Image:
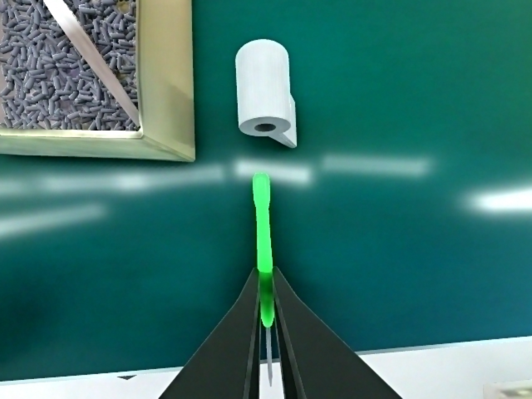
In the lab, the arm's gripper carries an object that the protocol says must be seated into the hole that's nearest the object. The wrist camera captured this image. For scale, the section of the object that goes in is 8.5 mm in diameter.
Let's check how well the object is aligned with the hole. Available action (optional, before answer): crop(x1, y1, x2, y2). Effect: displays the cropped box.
crop(200, 80, 370, 250)
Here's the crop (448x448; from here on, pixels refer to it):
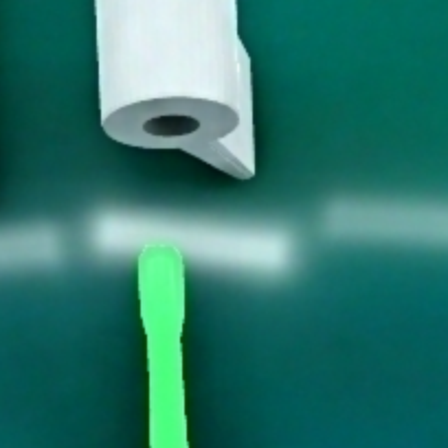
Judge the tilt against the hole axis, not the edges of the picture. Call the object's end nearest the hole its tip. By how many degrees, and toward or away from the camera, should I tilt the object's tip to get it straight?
8 degrees, away from the camera.
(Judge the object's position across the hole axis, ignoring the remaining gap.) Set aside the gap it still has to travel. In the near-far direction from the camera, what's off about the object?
It's too far from the camera.
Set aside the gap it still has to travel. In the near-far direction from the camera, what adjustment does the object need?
Move it nearer the camera.
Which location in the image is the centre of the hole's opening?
(171, 126)
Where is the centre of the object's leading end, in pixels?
(159, 245)
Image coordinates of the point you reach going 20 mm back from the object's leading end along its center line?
(164, 345)
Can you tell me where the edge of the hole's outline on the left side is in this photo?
(142, 127)
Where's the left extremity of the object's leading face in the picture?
(141, 246)
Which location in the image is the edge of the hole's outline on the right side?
(200, 125)
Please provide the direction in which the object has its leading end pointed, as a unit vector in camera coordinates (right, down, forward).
[-0.04, -0.99, -0.16]
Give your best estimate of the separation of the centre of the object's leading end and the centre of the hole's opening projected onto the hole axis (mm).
17.7
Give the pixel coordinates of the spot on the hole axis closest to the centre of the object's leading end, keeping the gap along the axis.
(176, 234)
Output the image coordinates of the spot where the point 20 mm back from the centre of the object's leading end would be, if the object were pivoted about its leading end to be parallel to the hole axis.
(164, 348)
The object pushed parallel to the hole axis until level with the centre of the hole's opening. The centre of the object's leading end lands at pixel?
(155, 154)
